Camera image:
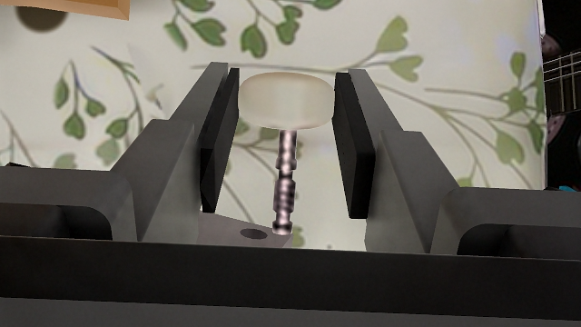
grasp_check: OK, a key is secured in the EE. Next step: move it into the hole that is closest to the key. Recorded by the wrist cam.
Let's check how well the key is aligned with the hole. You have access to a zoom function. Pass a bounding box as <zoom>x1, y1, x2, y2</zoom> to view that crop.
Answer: <zoom>150, 70, 380, 300</zoom>
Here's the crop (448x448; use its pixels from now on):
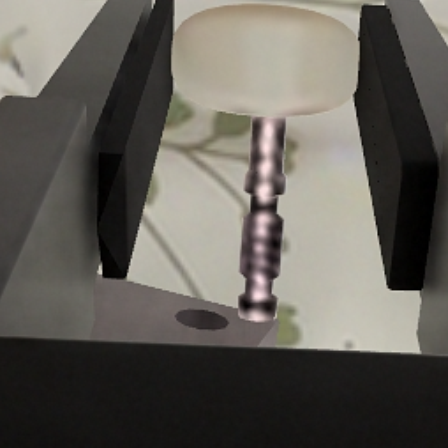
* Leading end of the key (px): (257, 315)
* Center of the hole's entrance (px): (201, 319)
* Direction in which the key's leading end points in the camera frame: [-0.05, 0.99, 0.16]
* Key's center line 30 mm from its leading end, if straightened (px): (295, 87)
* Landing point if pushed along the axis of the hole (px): (252, 342)

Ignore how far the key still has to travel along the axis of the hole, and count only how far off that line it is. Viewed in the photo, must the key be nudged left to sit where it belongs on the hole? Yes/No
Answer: Yes

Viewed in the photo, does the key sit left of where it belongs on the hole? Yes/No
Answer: No

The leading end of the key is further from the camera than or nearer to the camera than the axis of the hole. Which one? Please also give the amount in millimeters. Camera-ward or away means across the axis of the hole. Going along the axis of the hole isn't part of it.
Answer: Nearer, 5.2 mm

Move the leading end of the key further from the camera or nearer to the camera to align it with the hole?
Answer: Further

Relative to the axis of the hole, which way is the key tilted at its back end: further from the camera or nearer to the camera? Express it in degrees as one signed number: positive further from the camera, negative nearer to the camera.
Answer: 4

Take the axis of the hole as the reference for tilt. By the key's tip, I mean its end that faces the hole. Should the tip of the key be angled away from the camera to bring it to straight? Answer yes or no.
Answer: yes

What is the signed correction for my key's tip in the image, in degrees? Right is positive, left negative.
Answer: -6°
